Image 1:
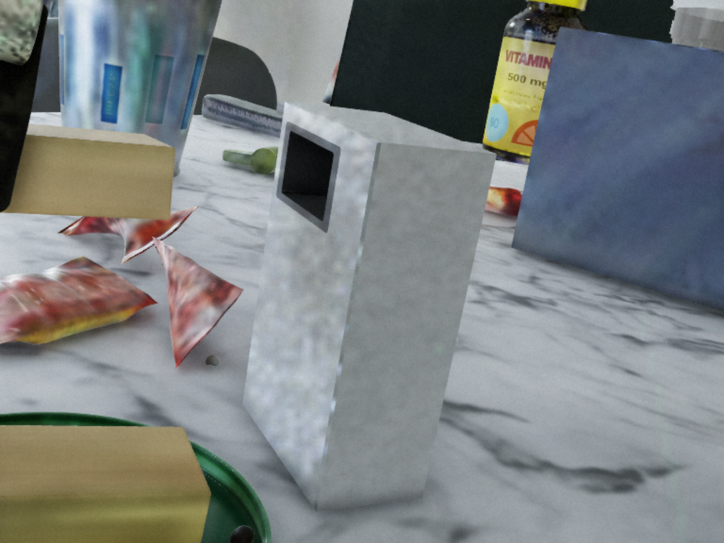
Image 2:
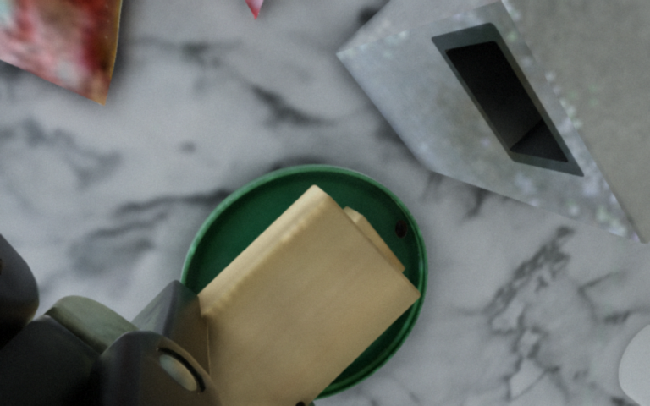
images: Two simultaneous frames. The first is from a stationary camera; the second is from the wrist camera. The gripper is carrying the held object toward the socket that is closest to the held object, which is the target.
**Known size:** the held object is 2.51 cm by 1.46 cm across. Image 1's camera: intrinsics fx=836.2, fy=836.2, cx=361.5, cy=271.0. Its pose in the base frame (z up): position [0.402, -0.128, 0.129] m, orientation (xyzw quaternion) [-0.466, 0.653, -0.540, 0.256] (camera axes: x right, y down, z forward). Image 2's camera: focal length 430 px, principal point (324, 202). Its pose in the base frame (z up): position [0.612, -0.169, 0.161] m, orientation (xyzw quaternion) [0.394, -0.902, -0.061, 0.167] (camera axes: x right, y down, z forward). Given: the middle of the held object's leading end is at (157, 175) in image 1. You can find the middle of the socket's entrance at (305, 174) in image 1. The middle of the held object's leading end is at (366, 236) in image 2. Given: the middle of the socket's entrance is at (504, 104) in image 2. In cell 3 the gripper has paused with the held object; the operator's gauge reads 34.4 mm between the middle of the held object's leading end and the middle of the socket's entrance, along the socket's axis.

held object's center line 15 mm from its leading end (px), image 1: (83, 170)
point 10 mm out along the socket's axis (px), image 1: (265, 171)
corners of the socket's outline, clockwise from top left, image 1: (290, 130), (334, 152), (323, 222), (281, 192)
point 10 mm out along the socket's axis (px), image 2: (464, 142)
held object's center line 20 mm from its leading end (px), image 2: (287, 312)
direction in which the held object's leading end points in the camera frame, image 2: [0.72, -0.69, 0.02]
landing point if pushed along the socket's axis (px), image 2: (500, 110)
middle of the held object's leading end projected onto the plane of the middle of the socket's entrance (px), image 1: (306, 185)
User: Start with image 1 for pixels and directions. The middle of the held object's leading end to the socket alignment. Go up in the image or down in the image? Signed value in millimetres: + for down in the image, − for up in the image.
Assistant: -2.6
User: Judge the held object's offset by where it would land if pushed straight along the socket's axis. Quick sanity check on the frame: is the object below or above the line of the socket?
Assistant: Below
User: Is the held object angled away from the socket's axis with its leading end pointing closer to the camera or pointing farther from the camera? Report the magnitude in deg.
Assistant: 1° farther
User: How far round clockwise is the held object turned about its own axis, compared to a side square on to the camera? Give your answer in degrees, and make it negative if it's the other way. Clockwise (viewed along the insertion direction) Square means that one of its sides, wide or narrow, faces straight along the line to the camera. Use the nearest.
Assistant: +7
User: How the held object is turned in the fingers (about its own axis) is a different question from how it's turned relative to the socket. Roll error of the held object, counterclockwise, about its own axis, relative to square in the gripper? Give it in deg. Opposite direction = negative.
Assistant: 0
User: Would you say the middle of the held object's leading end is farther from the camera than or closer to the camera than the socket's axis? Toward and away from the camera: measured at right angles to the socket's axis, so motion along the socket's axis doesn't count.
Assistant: closer
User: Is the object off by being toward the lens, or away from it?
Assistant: Toward the lens, 1.0 mm.
